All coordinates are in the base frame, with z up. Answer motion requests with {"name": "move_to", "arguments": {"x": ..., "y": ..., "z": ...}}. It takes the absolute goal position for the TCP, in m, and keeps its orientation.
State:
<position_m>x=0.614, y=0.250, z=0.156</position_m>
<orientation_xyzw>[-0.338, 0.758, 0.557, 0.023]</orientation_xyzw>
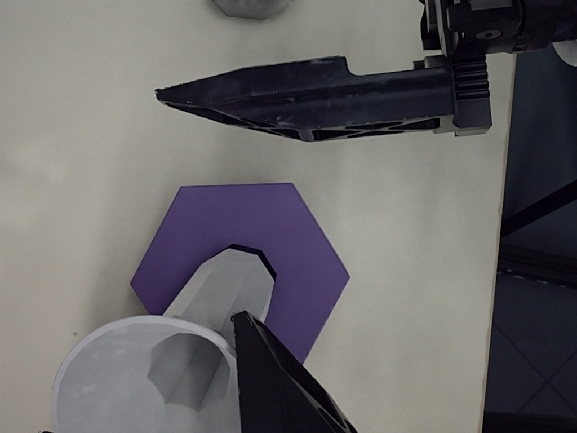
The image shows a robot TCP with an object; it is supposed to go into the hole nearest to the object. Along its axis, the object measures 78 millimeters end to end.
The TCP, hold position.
{"name": "move_to", "arguments": {"x": 0.614, "y": 0.250, "z": 0.156}}
